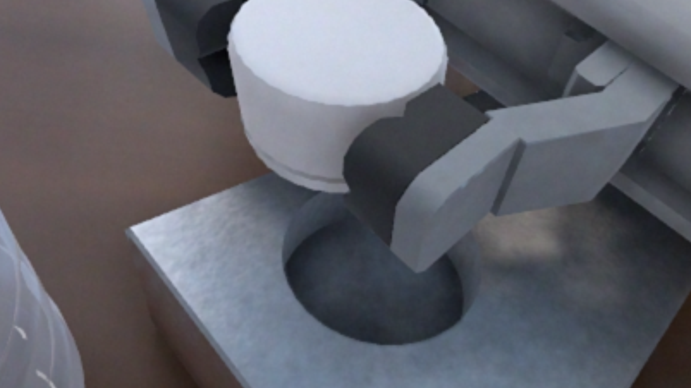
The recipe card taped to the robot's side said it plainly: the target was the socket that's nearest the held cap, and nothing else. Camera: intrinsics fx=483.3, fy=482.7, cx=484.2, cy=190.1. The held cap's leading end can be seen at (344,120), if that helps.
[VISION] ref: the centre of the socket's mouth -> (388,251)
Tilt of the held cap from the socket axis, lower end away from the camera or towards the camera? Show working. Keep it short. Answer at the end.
Lower end at (344,120)
10 mm back along its center line: (344,76)
If it were straight, that would be at (352,72)
The difference has a component of 5.0 px towards the camera
At about 3.66 px/mm, that's 5.0 / 3.66 = 1.4 mm
Its upper end leans asin(1.4 / 10) = 8° that way, so its lower end points away from the camera
Final answer: Away
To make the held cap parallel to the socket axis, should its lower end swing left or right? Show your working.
Lower end at (344,120)
10 mm back along its center line: (344,76)
If it were straight, that would be at (352,72)
The difference has a component of 6.8 px left
At about 6.67 px/mm, that's 6.8 / 6.67 = 1.0 mm
Its upper end leans asin(1.0 / 10) = 6° that way, so its lower end points right
Final answer: Left
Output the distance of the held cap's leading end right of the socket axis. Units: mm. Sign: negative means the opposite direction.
-11.9
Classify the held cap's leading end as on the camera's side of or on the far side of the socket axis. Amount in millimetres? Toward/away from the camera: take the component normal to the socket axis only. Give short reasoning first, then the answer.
Lower end at (344,120), socket at (388,251)
Gap along the axis ≈ 9.3 mm
Pushed straight in, it lands at (338,158)
Its miss has a component of 79.9 px away from the camera
Scale that way ≈ 4.29 px/mm
Offset = 79.9 / 4.29 = 18.6 mm
Final answer: Far side, 18.6 mm
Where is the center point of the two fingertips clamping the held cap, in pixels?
(262,125)
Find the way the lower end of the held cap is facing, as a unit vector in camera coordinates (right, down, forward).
[-0.22, 0.58, 0.78]
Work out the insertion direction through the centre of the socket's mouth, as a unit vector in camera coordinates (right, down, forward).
[-0.32, 0.66, 0.67]
